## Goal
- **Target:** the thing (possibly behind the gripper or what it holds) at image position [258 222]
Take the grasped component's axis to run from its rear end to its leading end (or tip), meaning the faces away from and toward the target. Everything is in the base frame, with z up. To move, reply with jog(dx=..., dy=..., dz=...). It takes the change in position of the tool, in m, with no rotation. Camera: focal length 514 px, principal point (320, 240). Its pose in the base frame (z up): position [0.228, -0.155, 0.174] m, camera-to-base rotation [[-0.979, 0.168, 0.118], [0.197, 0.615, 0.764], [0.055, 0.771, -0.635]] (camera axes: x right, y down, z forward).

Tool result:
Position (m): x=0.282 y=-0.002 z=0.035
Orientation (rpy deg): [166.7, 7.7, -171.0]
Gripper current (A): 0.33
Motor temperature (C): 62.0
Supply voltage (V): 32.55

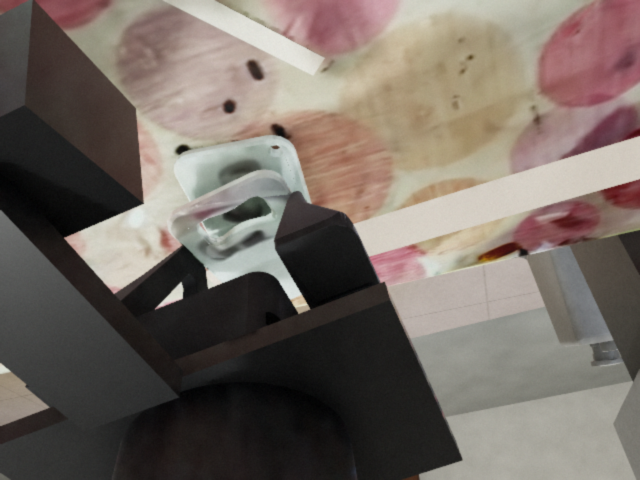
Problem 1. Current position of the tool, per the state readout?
x=0.282 y=-0.002 z=0.035
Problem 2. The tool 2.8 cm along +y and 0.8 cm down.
jog(dx=0.000, dy=0.028, dz=-0.008)
